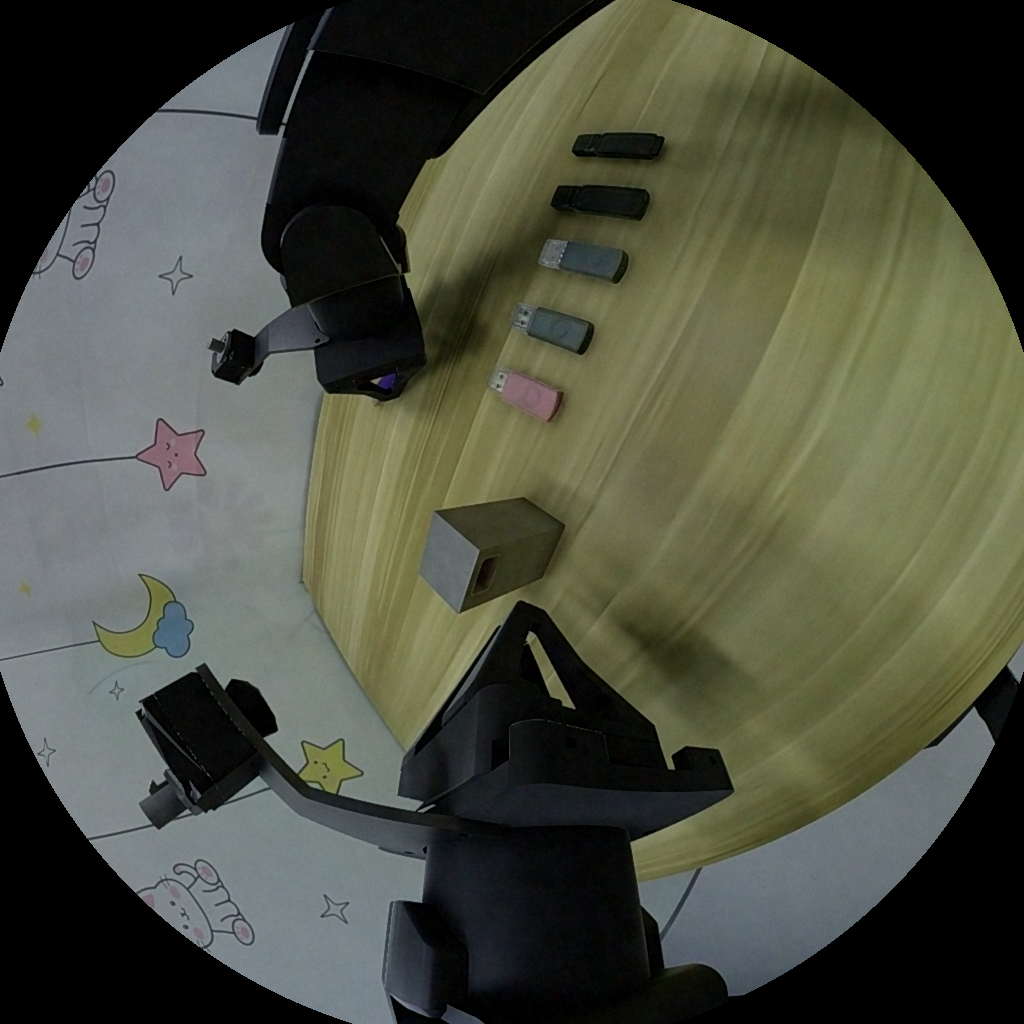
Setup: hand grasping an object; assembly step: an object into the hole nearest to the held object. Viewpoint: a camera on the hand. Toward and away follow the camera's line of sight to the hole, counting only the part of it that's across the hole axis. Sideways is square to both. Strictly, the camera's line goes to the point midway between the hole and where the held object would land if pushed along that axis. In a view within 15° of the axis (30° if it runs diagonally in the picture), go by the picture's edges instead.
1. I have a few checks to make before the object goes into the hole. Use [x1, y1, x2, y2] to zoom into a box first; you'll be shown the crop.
[420, 530, 560, 670]
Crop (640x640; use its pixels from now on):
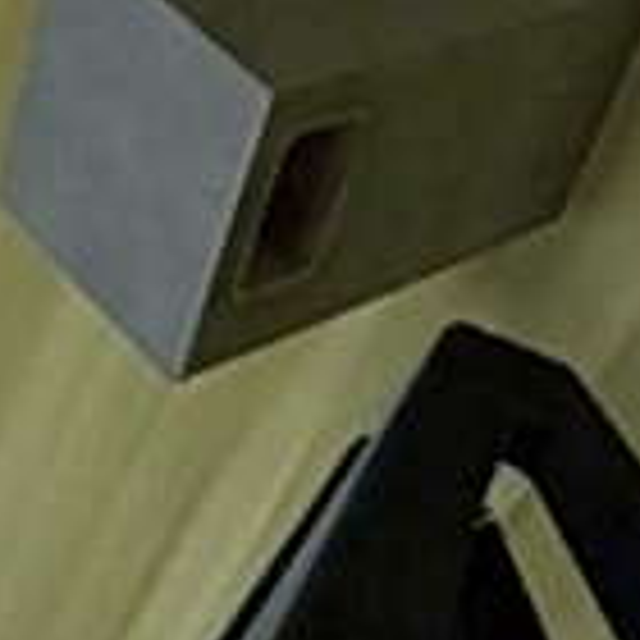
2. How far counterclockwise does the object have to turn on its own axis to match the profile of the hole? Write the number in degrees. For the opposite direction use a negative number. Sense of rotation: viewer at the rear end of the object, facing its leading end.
7
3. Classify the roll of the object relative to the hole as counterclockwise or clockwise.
Clockwise
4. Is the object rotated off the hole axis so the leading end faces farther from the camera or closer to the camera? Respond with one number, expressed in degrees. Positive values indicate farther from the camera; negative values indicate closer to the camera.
-8
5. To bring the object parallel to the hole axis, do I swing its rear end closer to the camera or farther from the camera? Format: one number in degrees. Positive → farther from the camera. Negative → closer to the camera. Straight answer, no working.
-8
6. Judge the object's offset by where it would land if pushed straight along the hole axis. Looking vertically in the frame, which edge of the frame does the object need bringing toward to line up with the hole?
The top edge
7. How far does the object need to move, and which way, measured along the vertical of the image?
4 mm toward the top
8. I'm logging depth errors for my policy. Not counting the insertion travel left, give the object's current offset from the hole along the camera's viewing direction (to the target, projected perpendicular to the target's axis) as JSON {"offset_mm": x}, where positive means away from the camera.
{"offset_mm": 13}
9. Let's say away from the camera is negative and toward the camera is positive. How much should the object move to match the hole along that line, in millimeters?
+13 mm
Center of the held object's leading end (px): [420, 369]
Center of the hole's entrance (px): [301, 206]
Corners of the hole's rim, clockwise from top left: [289, 137], [370, 112], [313, 268], [234, 298]
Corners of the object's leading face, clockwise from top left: [440, 324], [481, 304], [401, 410], [359, 432]
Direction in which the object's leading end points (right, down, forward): [-0.67, -0.62, 0.41]
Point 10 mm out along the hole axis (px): [370, 266]
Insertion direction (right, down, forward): [-0.70, -0.50, 0.52]
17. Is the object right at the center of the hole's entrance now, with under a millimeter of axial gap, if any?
No
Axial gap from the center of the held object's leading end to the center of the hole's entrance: 16 mm
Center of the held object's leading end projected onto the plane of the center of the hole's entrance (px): [314, 275]
